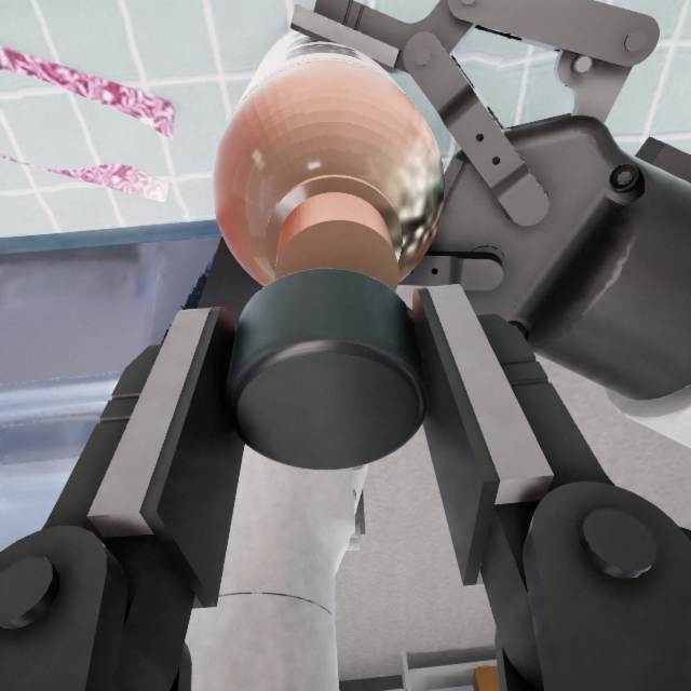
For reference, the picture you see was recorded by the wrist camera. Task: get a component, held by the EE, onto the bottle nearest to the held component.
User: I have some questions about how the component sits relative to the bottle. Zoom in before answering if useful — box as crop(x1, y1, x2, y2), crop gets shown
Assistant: crop(160, 170, 450, 460)
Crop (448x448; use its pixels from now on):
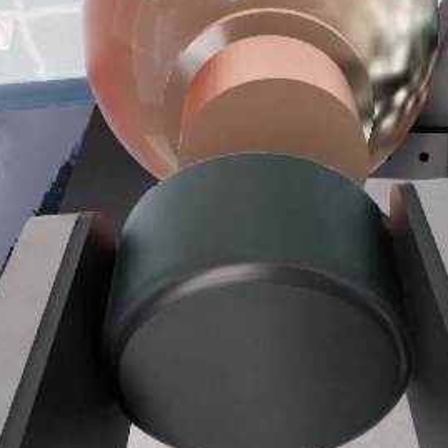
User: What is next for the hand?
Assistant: Tilt the component's rear end 3° nearer to the camera, pivoting on its leading end. Move the component 2.9 mm to the right and 1.7 mm nearer to the camera. Then guide it straight on.
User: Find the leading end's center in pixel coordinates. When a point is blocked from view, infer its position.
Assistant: [257, 267]
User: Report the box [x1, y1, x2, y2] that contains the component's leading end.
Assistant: [118, 149, 393, 357]
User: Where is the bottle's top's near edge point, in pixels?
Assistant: [268, 77]
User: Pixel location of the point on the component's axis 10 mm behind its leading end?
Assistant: [258, 333]
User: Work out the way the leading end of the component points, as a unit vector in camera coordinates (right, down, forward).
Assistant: [-0.04, -0.67, 0.74]
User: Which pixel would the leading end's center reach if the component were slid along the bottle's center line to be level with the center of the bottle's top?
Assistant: [253, 181]
